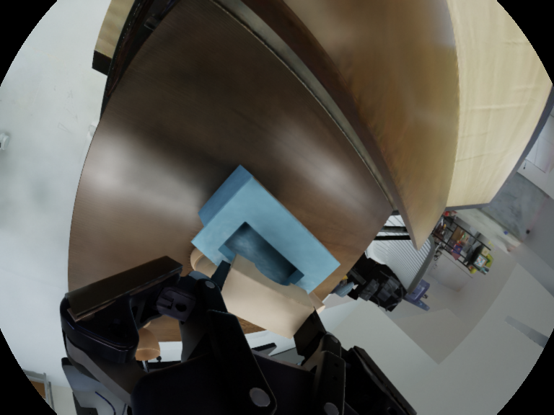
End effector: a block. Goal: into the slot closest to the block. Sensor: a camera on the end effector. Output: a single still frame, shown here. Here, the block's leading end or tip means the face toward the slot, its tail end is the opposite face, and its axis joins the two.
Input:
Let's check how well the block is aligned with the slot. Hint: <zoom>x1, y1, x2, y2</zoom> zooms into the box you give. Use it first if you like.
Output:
<zoom>200, 220, 380, 400</zoom>
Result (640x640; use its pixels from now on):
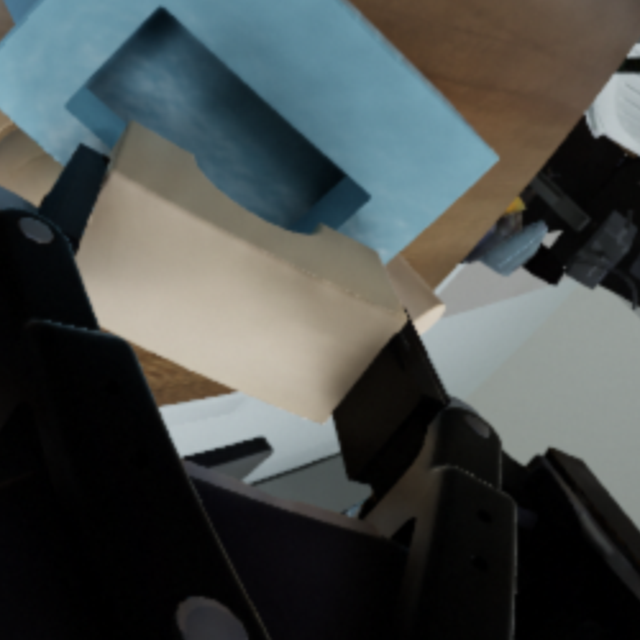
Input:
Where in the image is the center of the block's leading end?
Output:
(223, 242)
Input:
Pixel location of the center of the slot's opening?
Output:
(221, 155)
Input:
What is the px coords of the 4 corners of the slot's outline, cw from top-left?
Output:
(161, 4), (372, 197), (275, 283), (62, 106)
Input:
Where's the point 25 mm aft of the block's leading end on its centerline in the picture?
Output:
(225, 302)
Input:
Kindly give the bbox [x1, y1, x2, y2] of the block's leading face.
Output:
[66, 117, 378, 347]
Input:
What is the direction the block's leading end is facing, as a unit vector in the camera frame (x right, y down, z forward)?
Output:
[-0.07, -0.07, 0.99]
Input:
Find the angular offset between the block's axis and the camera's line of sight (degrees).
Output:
26.5 deg
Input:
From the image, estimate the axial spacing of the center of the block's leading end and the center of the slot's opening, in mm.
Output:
3.4 mm
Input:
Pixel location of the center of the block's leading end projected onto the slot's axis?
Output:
(221, 162)
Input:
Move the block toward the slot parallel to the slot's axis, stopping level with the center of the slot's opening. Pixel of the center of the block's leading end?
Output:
(223, 235)
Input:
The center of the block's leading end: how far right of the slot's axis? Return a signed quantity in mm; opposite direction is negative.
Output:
0.2
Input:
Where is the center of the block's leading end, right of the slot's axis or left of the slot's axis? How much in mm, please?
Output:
Right, 0.2 mm
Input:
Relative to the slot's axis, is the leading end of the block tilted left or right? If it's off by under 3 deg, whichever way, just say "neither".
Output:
neither
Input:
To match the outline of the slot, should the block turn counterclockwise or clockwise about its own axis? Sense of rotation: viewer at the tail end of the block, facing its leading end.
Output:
Clockwise
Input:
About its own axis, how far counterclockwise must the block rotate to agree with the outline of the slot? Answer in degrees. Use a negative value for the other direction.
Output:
-13.1
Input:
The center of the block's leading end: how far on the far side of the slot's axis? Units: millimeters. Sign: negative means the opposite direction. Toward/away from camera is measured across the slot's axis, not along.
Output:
19.2
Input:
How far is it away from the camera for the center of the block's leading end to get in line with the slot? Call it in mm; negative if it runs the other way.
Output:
-19.2
